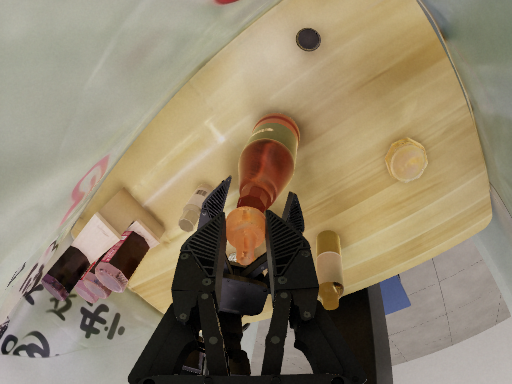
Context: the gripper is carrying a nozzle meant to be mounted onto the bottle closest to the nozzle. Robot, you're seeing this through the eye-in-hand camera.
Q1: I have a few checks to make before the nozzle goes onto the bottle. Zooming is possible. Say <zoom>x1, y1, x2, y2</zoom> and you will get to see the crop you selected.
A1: <zoom>190, 160, 320, 290</zoom>
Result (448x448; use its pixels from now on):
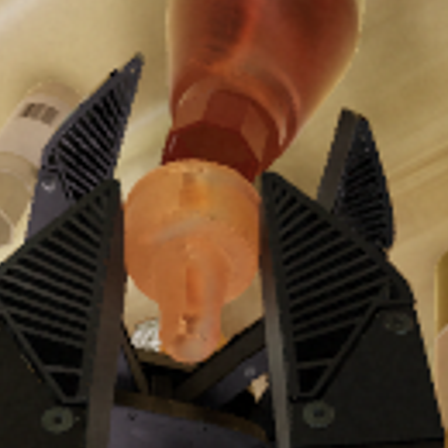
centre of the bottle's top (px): (209, 162)
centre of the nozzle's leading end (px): (193, 217)
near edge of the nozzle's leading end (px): (211, 160)
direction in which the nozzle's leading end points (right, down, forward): [-0.02, -0.51, 0.86]
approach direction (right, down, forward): [0.18, -0.52, 0.83]
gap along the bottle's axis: 18.3 mm
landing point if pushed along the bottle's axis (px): (208, 170)
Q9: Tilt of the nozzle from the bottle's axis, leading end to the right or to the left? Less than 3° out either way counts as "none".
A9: left
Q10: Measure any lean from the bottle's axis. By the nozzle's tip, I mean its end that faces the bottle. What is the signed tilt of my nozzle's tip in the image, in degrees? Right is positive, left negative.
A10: -11°
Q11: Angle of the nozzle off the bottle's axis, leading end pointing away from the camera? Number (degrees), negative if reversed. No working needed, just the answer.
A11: 4
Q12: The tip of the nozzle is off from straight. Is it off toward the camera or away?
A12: away
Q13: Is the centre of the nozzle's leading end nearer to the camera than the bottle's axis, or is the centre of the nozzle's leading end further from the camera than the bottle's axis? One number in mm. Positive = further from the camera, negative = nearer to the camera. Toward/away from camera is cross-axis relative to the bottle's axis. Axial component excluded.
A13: 2.3
